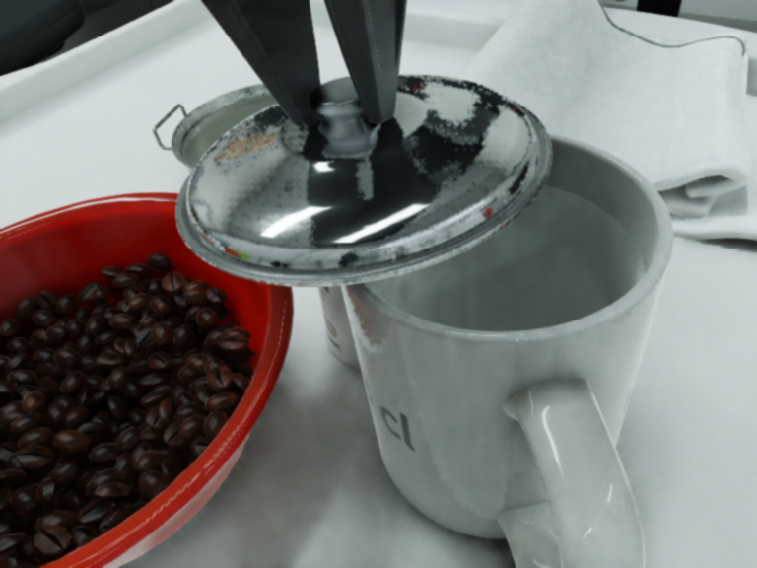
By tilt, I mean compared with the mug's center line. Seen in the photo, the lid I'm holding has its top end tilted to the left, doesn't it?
Yes
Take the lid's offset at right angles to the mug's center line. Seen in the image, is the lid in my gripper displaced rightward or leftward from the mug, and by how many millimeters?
Leftward, 33.0 mm
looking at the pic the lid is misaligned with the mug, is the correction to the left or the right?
to the right
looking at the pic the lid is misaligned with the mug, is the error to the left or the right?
to the left
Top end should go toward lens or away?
toward
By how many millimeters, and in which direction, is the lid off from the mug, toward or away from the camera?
12.8 mm away from the camera
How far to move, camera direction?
12.8 mm toward the camera.
